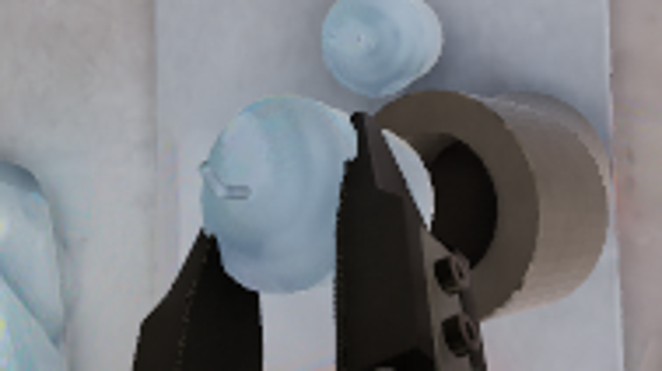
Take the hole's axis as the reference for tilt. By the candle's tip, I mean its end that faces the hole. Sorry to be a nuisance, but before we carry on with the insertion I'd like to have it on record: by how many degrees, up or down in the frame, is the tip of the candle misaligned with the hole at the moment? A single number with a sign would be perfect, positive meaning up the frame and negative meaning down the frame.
-3.1°
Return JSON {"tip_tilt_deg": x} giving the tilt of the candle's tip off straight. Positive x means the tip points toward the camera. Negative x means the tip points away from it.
{"tip_tilt_deg": -7.1}
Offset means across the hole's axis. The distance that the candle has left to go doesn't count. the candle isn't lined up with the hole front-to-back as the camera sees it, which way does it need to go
back, away from the camera
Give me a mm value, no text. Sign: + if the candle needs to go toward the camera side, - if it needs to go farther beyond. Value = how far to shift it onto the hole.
-2.7
